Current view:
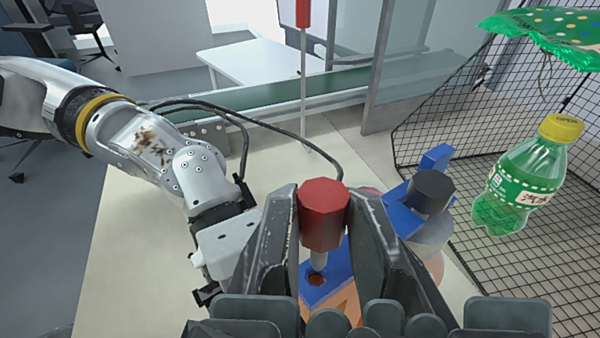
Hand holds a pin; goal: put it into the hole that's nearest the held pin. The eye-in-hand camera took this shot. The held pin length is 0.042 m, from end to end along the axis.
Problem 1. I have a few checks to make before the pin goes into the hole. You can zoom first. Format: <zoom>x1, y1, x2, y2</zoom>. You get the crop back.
<zoom>260, 210, 360, 310</zoom>
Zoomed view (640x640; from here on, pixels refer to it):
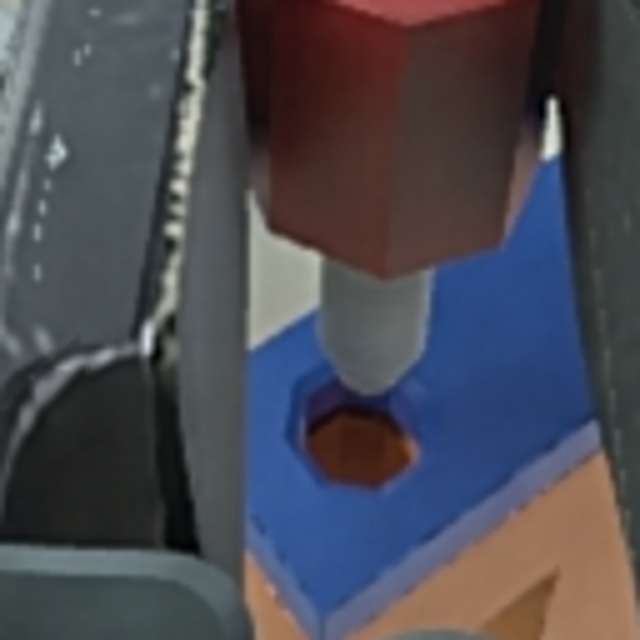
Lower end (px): (368, 367)
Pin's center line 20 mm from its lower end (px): (383, 170)
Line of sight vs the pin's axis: 34°
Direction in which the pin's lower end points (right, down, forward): [-0.01, 0.80, 0.60]
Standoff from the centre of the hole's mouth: 7.7 mm
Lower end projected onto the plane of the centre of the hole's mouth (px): (363, 423)
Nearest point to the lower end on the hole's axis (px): (365, 366)
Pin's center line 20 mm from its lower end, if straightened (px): (381, 194)
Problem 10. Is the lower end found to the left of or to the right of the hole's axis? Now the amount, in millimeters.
0.2 mm right
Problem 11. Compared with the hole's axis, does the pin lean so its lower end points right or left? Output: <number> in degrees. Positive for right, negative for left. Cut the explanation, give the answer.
0
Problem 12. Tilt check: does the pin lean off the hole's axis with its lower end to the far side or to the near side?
Near side
